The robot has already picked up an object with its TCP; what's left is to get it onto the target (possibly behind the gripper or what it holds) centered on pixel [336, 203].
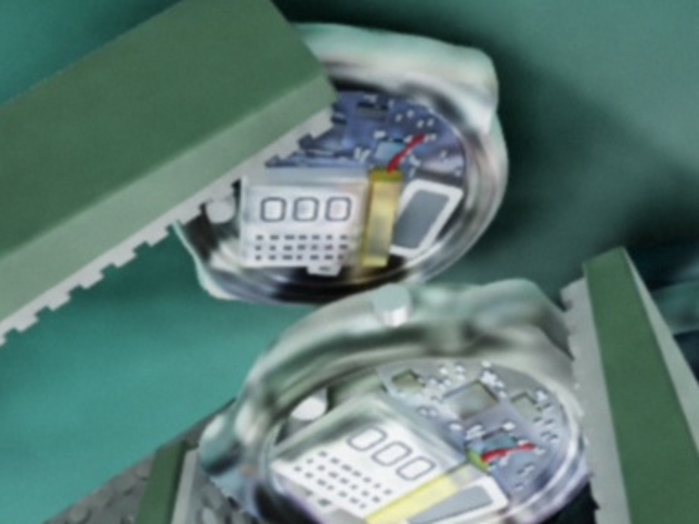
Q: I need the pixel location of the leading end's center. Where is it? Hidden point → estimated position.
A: (415,401)
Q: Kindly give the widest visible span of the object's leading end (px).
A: 354
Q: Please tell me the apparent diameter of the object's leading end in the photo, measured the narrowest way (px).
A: 220
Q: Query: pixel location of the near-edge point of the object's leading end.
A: (401,279)
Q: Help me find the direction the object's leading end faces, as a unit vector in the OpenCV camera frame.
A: [-0.07, -0.77, 0.63]
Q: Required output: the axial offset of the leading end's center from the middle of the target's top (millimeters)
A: 28.4
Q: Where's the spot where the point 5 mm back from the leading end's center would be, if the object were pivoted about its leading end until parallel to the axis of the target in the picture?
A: (420,435)
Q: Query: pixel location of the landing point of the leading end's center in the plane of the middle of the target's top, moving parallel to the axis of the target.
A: (388,230)
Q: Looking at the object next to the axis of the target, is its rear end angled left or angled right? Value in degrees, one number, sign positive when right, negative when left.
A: -1
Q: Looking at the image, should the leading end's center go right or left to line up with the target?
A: Left
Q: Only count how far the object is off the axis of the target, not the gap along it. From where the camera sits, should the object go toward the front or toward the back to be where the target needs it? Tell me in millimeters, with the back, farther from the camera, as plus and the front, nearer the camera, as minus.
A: -6.6 mm
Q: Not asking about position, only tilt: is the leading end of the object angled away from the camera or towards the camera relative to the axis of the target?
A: Away
